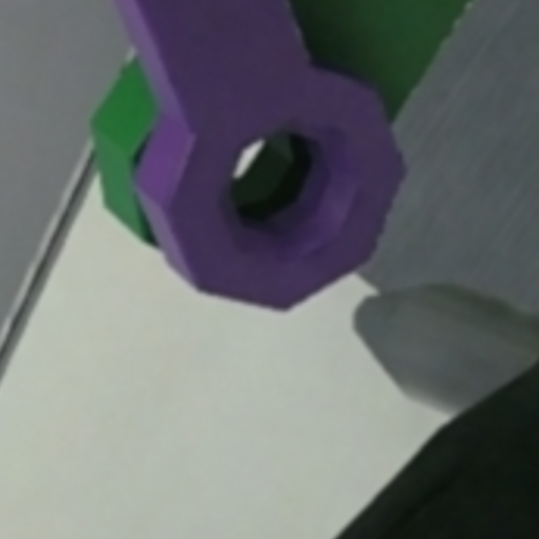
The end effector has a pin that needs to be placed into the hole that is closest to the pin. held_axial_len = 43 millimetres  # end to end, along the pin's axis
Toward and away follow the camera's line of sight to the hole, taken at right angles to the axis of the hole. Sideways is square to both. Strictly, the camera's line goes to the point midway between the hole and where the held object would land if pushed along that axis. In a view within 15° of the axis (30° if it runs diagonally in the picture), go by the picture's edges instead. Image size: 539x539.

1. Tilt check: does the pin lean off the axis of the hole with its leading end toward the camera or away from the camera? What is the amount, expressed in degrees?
Toward, 3.6°
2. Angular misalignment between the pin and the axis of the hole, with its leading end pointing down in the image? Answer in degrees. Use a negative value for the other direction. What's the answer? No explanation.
+11.4
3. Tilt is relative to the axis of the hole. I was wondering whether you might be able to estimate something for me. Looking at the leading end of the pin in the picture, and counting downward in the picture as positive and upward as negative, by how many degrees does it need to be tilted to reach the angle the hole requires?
-11.4°
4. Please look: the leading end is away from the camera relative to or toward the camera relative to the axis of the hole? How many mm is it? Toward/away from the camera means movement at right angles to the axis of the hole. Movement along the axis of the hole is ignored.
Toward, 5 mm
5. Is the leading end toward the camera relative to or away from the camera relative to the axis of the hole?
Toward
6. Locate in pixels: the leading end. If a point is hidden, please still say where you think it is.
[367, 316]
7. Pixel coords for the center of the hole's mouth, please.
[289, 190]
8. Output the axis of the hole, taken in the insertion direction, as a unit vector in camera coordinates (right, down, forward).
[-0.53, -0.33, 0.78]
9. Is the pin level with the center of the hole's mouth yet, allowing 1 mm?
No
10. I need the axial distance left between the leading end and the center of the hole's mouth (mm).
24 mm
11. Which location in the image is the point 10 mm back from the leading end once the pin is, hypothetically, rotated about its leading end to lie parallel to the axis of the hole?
[448, 379]
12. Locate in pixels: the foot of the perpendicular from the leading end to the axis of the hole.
[455, 312]
